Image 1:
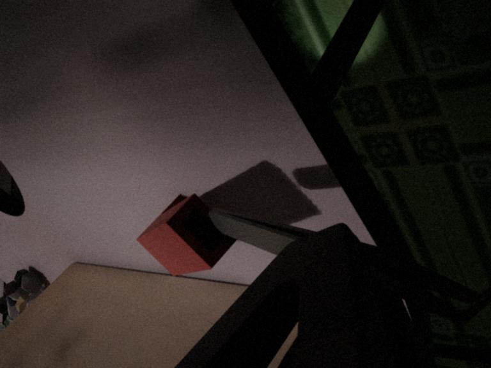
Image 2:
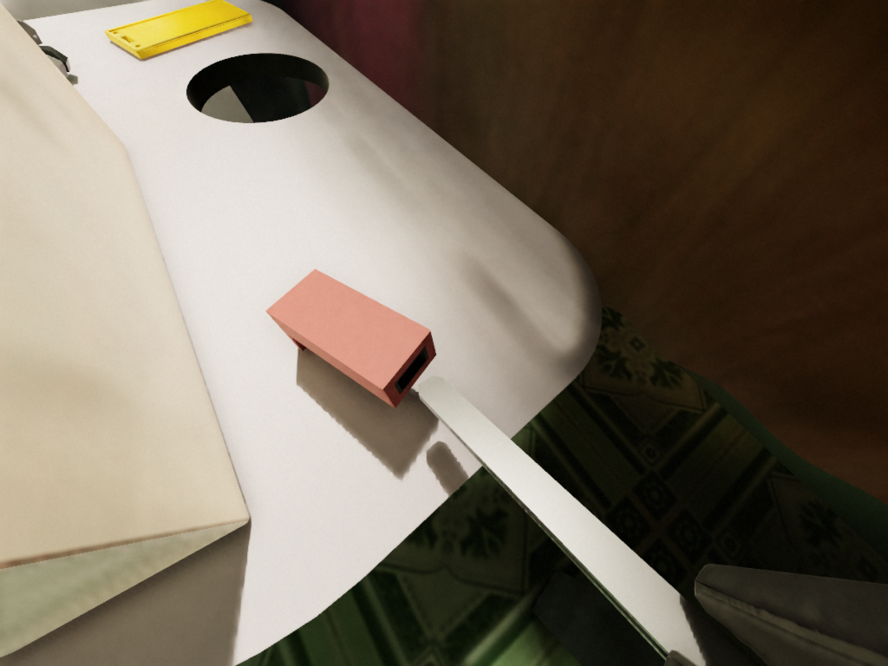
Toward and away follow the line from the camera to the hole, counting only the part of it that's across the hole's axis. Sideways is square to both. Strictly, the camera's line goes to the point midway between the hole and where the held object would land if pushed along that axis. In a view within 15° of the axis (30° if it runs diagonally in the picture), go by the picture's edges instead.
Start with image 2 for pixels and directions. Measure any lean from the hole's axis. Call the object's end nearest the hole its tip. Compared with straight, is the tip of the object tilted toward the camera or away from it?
The tip is tilted 12° away from the camera.

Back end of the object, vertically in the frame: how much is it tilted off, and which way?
11°, down

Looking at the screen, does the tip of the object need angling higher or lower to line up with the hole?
Lower

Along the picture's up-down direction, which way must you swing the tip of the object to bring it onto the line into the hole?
Downward

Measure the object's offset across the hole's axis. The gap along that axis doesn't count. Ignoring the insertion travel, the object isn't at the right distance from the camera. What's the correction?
Bring it closer to the camera.

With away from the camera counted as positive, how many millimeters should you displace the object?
-4 mm

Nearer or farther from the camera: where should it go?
nearer

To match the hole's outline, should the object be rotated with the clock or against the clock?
against

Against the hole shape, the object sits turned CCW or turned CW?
CW

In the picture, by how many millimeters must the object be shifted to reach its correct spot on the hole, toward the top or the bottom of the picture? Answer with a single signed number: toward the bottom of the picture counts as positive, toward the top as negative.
-1 mm

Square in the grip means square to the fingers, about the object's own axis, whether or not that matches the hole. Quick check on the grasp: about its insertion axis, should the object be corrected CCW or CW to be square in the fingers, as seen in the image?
CCW

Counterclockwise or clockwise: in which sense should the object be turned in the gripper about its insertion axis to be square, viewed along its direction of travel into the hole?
Counterclockwise

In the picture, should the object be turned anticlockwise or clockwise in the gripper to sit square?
anticlockwise
